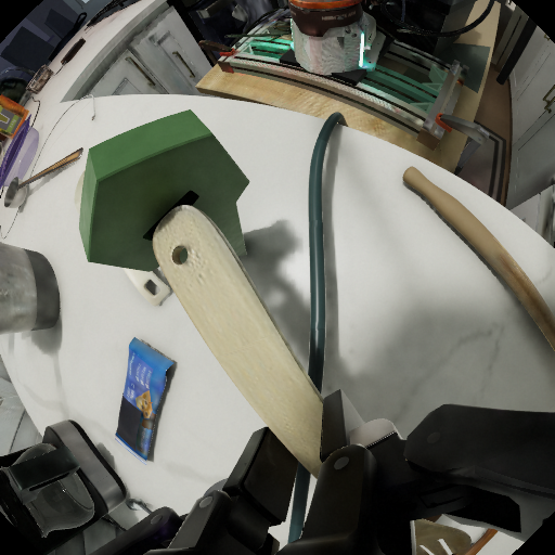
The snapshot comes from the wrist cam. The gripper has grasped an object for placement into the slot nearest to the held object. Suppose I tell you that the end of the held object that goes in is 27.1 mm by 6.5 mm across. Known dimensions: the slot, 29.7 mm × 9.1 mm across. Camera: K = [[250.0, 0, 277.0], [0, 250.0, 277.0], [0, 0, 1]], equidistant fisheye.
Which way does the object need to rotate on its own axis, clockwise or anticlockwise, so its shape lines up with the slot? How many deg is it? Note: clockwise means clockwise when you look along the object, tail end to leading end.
Clockwise, 1 deg
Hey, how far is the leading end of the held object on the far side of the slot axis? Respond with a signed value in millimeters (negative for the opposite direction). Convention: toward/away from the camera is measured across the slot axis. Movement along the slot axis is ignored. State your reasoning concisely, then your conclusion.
Leading end at (169, 215), slot at (170, 217)
Gap along the axis ≈ 2.0 mm
Pushed straight in, it lands at (168, 212)
Its miss has a component of 5.8 px nearer to the camera
Scale that way ≈ 1.41 px/mm
Offset = 5.8 / 1.41 = 4.1 mm
Answer: -4.1
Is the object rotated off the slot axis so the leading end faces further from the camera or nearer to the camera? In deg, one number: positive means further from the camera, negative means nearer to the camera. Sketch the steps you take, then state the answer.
If it were straight, the object would be seen about 53° from end-on
It's seen about 59° from end-on
Its tail end leans 59 - 53 = 6° further from the camera, so its leading end points nearer to the camera
Answer: -6
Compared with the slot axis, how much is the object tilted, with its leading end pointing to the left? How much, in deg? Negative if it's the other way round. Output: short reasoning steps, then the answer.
Leading end at (169, 215)
50 mm back along its center line: (235, 321)
If it were straight, that would be at (233, 320)
The difference has a component of 0.7 px to the right
At about 2.85 px/mm, that's 0.7 / 2.85 = 0.2 mm
Its tail end leans asin(0.2 / 50) = 0° that way
Answer: 0
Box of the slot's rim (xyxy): [143, 190, 198, 240]
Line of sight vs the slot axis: 53 deg
